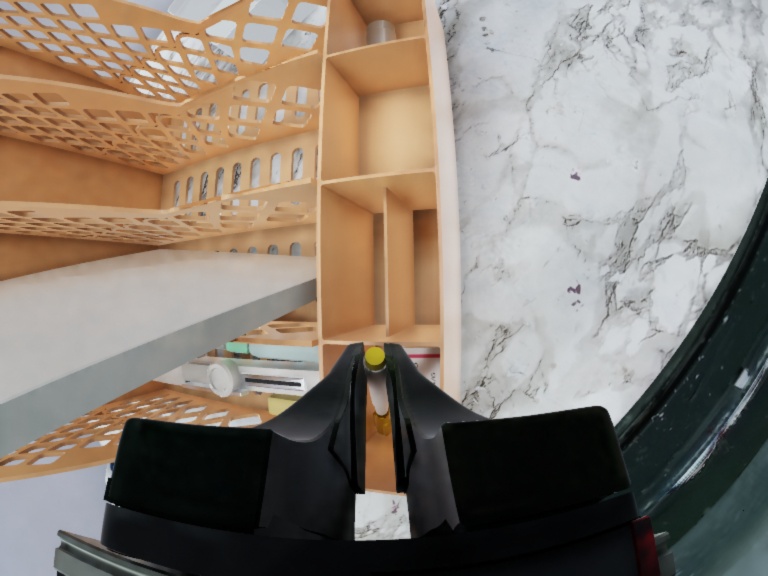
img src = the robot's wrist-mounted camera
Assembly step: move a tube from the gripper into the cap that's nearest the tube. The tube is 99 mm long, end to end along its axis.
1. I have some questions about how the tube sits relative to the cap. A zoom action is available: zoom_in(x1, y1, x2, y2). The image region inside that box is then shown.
zoom_in(320, 340, 420, 440)
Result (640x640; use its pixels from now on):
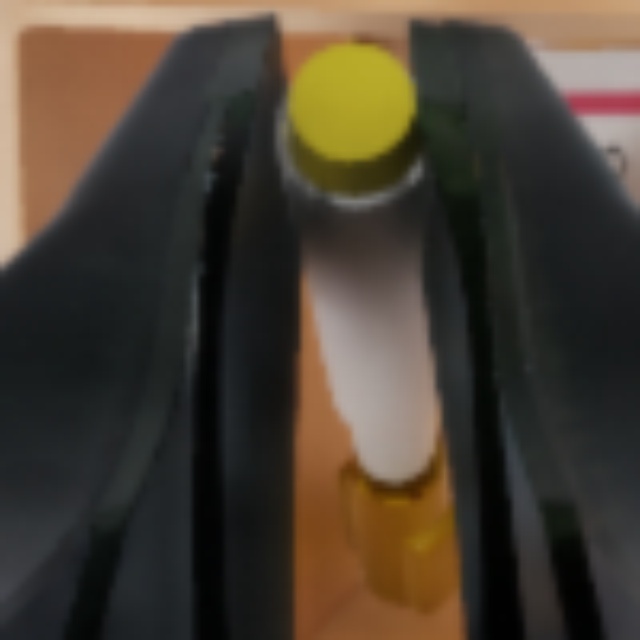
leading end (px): (394, 445)
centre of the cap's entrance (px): (396, 461)
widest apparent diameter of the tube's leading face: 78 px
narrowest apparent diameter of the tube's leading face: 74 px
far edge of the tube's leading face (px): (391, 407)
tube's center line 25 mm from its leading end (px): (387, 389)
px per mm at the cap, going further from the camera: 8.7
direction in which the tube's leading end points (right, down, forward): [0.02, 0.51, 0.86]
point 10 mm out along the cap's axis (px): (393, 419)
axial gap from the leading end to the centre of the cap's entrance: 10.3 mm
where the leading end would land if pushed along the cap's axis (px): (398, 487)
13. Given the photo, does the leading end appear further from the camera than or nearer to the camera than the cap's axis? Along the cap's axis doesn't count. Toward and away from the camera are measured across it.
nearer
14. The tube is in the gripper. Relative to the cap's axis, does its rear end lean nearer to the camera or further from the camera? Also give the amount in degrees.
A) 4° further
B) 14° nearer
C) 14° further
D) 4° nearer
B
